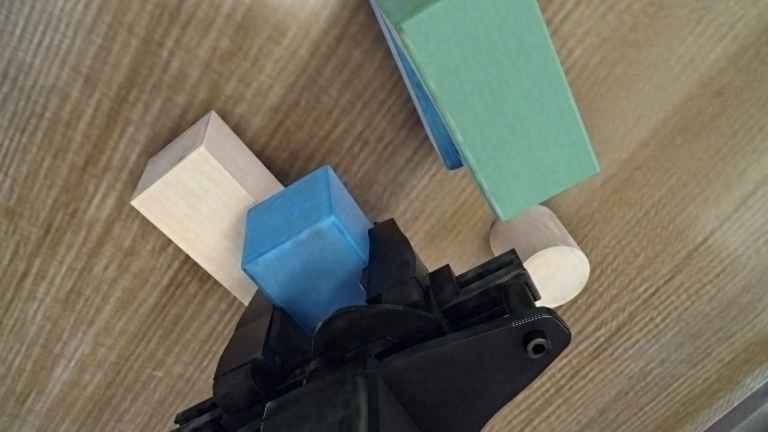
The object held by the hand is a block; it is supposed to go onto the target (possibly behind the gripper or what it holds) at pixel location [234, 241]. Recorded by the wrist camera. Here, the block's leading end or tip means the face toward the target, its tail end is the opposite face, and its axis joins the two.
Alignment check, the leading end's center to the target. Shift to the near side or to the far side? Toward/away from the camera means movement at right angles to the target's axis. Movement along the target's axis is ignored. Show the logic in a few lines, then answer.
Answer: Leading end at (340, 254), target at (234, 241)
Gap along the axis ≈ 3.0 mm
Pushed straight on, it lands at (339, 249)
Its miss has a component of 8.1 px to the far side
Scale that way ≈ 2.56 px/mm
Offset = 8.1 / 2.56 = 3.2 mm
So: Near side
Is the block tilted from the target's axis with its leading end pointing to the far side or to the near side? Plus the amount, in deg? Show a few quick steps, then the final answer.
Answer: If it were straight, the block would be seen about 35° from end-on
It's seen about 37° from end-on
Its tail end leans 37 - 35 = 2° to the far side, so its leading end points to the near side
So: Near side, 2 degrees
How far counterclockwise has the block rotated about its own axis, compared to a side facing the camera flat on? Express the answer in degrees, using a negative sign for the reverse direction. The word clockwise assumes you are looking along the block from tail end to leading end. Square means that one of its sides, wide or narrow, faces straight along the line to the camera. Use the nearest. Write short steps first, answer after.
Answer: Across its leading end, its midline runs from (302, 274) to (379, 234)
Square to the camera, that would run from (294, 259) to (384, 250)
So it's rolled about 27° counterclockwise
So: 27
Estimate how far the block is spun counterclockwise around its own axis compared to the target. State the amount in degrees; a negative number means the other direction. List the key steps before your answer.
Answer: Across its leading end, its midline runs from (302, 274) to (379, 234)
Matched to the target, that would run from (304, 277) to (377, 231)
So it's rolled about 5° clockwise
So: -5
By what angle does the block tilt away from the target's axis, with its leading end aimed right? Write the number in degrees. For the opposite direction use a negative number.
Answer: 1
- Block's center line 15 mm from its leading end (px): (343, 284)
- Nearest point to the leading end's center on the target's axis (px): (233, 246)
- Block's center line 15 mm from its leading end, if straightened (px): (343, 283)
